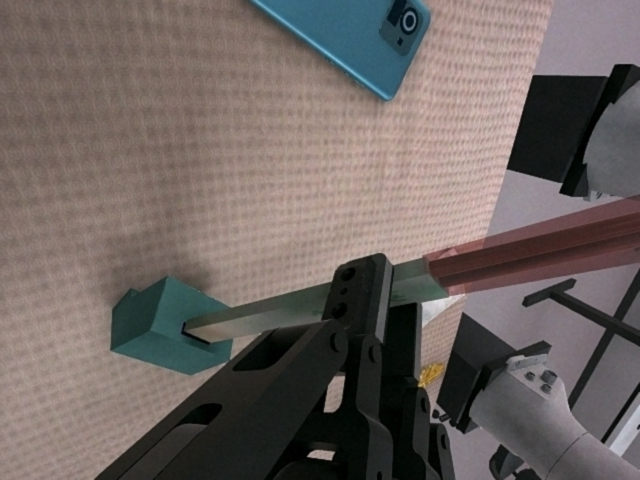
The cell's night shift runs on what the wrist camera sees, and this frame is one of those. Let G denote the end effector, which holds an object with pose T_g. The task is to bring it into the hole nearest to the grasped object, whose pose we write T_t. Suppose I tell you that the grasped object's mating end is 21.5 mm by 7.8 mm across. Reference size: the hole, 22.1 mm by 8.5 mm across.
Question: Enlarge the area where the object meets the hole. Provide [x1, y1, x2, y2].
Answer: [140, 260, 270, 390]
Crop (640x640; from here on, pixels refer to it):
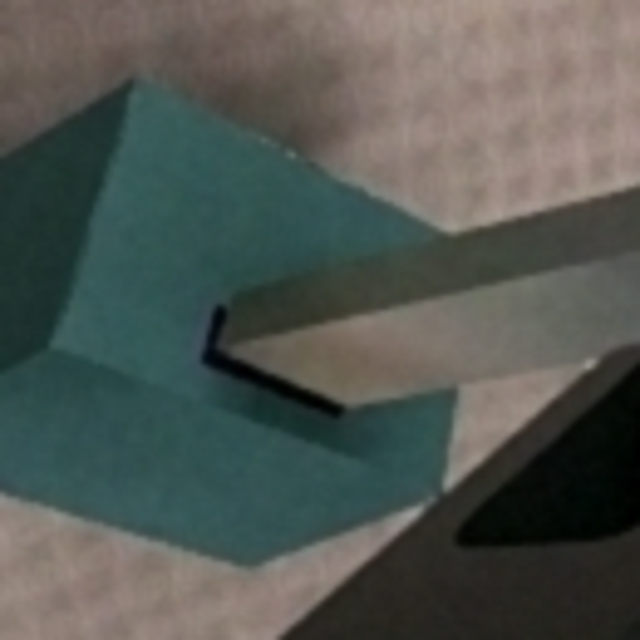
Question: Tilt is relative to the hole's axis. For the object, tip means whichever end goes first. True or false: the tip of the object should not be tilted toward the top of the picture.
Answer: True
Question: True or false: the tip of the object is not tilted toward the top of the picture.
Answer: False
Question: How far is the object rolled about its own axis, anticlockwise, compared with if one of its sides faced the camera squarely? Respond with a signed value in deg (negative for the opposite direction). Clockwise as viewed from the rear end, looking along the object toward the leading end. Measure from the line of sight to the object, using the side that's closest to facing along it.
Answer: -31
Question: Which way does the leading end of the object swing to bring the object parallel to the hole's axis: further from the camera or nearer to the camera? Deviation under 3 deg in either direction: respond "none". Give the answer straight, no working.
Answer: Nearer
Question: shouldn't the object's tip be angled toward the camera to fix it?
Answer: yes
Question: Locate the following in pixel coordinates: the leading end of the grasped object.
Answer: (293, 350)
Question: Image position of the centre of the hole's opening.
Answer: (279, 362)
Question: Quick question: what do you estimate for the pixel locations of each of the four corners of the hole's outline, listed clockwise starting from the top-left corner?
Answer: (215, 302), (352, 360), (340, 419), (199, 364)
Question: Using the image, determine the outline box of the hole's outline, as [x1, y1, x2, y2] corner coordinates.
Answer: [199, 302, 352, 419]
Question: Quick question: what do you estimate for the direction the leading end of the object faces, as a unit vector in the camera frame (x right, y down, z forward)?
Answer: [-0.79, 0.28, 0.54]
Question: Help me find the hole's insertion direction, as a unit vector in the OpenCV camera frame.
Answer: [-0.80, 0.41, 0.43]
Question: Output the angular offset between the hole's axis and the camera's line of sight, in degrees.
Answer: 40
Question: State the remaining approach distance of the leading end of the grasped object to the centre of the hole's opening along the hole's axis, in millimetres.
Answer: 2.5 mm
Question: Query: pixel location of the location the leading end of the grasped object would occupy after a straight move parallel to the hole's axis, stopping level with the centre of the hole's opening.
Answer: (280, 356)
